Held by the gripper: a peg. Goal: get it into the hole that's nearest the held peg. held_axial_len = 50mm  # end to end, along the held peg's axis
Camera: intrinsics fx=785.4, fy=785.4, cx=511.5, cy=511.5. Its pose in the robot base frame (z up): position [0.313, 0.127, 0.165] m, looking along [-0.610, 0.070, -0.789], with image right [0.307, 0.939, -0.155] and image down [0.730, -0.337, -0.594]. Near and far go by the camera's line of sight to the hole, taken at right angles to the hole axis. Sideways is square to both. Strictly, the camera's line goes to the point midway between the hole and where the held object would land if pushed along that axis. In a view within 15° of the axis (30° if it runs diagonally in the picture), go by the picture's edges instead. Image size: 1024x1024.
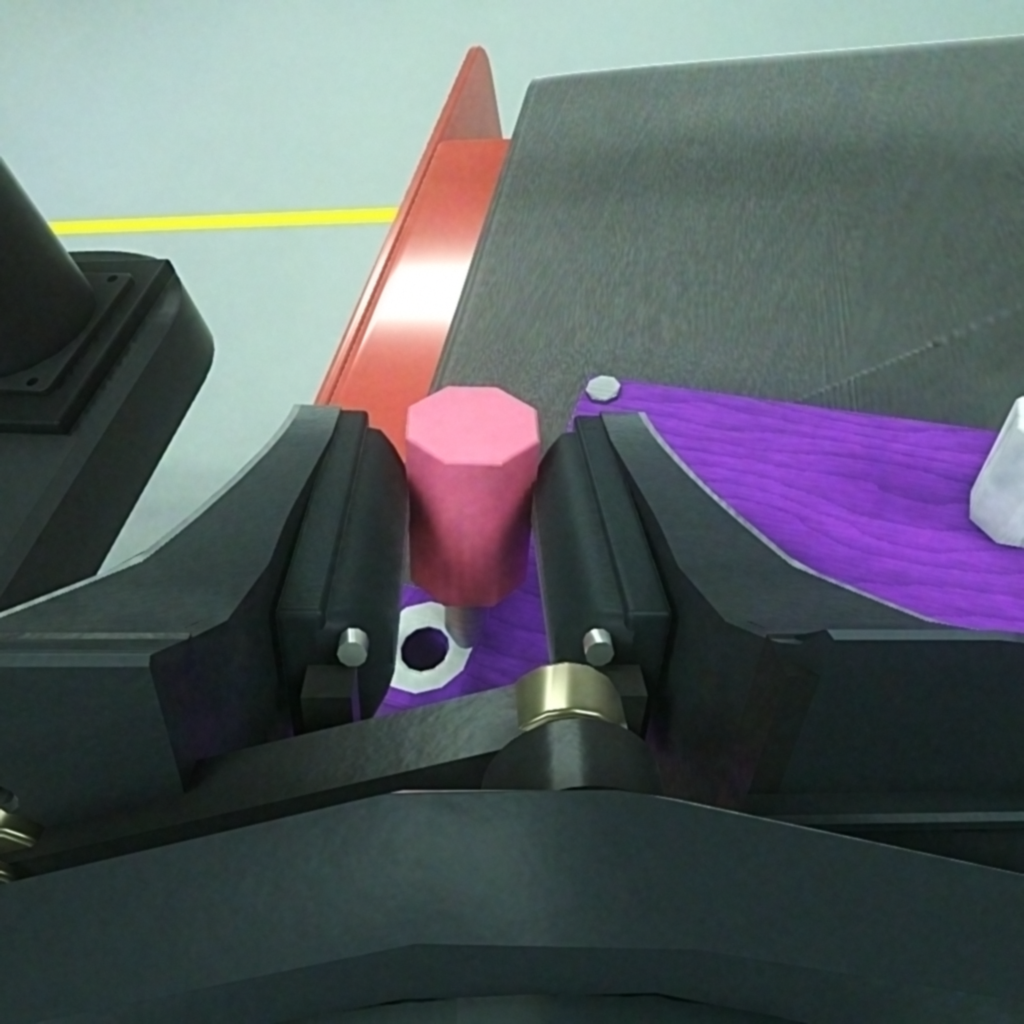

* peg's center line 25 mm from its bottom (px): [469, 545]

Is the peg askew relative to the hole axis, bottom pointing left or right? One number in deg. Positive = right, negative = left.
-16

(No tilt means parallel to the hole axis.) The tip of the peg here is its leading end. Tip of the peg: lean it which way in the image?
Right

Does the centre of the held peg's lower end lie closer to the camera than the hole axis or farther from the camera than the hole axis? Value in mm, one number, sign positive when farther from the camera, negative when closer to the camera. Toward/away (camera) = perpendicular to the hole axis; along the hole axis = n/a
-6

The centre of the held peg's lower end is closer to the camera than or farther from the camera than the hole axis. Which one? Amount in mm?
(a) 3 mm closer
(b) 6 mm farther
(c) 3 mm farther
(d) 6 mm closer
d
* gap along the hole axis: 5 mm
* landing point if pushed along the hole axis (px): [470, 651]

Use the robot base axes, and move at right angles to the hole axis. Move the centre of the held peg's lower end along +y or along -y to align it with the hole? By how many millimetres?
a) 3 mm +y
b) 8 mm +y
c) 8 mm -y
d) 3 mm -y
c

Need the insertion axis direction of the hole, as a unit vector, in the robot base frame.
[0.00, 0.00, -1.00]
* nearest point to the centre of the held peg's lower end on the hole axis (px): [417, 634]
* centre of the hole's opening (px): [423, 645]

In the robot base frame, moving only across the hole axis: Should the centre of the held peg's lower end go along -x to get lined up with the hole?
yes
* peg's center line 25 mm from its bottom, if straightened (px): [434, 568]
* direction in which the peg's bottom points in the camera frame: [-0.06, 0.74, 0.67]

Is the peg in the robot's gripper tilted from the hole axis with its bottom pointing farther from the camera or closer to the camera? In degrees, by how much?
5° closer

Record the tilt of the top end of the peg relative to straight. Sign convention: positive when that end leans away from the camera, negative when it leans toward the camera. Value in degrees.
5°

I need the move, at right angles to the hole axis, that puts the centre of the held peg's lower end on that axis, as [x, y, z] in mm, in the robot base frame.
[-4.8, -8.3, 0.0]

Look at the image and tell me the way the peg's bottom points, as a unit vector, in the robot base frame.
[0.11, -0.26, -0.96]
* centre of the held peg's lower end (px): [465, 640]
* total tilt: 16°
